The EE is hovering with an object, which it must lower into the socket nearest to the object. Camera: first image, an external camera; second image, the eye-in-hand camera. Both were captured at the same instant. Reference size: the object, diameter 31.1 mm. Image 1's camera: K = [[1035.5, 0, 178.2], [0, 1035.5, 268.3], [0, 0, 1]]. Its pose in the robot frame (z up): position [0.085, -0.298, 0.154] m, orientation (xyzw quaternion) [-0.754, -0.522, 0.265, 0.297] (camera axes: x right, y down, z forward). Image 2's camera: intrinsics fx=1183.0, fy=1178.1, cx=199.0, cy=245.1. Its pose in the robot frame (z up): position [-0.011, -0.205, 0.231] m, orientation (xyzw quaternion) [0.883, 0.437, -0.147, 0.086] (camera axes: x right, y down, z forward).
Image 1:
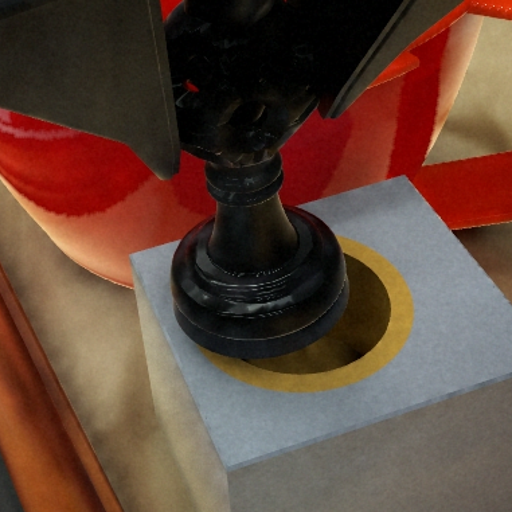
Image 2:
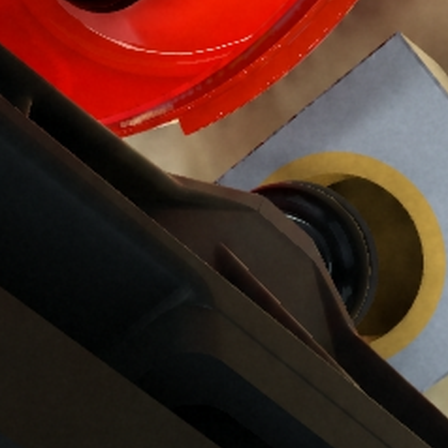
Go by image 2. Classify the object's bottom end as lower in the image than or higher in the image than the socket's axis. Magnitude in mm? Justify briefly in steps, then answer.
Leading end at (295, 266), socket at (334, 261)
Gap along the axis ≈ 2.1 mm
Pushed straight in, it lands at (298, 266)
Its miss has a component of 5.1 px down in the image
Scale that way ≈ 5.49 px/mm
Offset = 5.1 / 5.49 = 0.9 mm
So: 0.9 mm lower
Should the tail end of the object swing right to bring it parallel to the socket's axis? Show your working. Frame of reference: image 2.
Leading end at (295, 266)
10 mm back along its center line: (276, 270)
If it were straight, that would be at (280, 268)
The difference has a component of 3.6 px left
At about 5.59 px/mm, that's 3.6 / 5.59 = 0.6 mm
Its tail end leans asin(0.6 / 10) = 3° that way, so its leading end points right
So: Yes
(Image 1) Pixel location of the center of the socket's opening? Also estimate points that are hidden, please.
(298, 305)
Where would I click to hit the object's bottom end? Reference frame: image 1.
(260, 294)
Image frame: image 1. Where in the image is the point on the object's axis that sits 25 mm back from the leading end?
(244, 184)
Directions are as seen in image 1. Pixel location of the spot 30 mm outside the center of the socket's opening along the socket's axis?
(296, 171)
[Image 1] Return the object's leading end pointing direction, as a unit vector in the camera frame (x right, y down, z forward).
[0.16, 0.72, 0.68]
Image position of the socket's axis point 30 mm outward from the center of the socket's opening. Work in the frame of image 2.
(290, 268)
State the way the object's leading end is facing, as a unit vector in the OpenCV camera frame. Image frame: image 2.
[0.39, -0.05, 0.92]
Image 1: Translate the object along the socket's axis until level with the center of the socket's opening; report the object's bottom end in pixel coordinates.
(260, 302)
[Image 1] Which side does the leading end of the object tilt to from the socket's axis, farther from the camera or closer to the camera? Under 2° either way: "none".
none
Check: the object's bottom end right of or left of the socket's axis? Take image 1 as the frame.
Left
